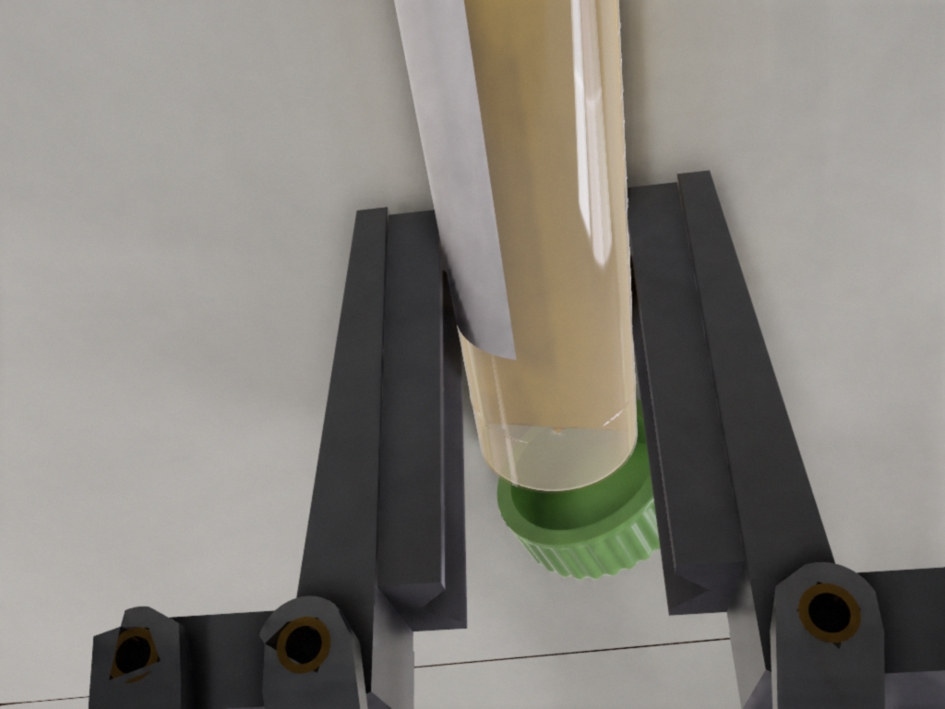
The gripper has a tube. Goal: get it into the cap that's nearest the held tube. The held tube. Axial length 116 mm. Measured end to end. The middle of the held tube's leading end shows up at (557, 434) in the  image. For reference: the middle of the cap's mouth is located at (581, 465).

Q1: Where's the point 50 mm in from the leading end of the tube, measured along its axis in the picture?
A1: (527, 183)

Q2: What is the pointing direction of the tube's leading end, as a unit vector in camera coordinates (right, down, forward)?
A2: [0.14, 0.76, 0.63]

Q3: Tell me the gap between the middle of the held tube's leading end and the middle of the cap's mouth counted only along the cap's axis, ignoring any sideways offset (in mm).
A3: 9.3 mm

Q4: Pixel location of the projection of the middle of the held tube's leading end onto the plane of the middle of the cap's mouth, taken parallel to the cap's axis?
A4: (579, 467)

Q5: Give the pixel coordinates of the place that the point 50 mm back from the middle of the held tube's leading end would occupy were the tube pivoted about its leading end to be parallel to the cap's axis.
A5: (414, 214)

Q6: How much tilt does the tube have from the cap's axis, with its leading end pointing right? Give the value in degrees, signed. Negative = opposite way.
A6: -18

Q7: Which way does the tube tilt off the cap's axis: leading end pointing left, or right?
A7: left

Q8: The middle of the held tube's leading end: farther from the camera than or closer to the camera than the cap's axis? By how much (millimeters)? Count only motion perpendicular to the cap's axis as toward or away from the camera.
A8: closer, 0.2 mm

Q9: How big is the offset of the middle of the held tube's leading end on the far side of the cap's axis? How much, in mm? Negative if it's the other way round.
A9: -0.2

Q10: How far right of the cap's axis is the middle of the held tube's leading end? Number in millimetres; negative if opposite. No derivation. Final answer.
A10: -0.5

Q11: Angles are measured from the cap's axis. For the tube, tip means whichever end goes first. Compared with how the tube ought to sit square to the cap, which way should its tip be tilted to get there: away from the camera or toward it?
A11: Toward it

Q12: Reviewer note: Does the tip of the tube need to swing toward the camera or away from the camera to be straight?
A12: The tip needs to swing 7° toward the camera.

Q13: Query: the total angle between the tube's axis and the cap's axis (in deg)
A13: 20 degrees
